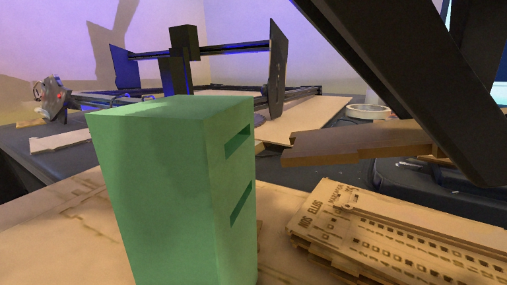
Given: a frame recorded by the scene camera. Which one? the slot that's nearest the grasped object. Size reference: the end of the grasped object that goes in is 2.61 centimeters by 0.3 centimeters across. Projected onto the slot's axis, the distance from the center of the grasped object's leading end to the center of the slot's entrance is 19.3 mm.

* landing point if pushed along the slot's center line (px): (234, 142)
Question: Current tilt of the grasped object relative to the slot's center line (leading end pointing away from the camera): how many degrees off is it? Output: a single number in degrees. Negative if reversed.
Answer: 4.6
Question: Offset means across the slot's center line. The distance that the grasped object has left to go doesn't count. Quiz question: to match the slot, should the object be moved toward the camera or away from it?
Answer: Away from it
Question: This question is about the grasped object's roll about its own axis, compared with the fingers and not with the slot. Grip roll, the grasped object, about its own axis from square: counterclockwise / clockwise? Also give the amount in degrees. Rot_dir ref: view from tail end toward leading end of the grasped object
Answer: clockwise, 1.1°
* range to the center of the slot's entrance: 8.2 cm
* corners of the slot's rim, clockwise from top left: (224, 144), (250, 122), (250, 135), (225, 161)
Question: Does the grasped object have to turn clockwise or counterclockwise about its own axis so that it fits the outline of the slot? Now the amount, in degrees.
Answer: clockwise, 0.1°
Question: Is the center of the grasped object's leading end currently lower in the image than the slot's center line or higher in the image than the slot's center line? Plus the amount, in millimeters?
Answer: lower, 1.6 mm
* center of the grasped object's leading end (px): (287, 147)
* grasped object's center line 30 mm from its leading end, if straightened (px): (387, 155)
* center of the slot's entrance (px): (239, 139)
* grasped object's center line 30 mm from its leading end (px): (389, 137)
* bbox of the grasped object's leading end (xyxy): [279, 133, 292, 165]
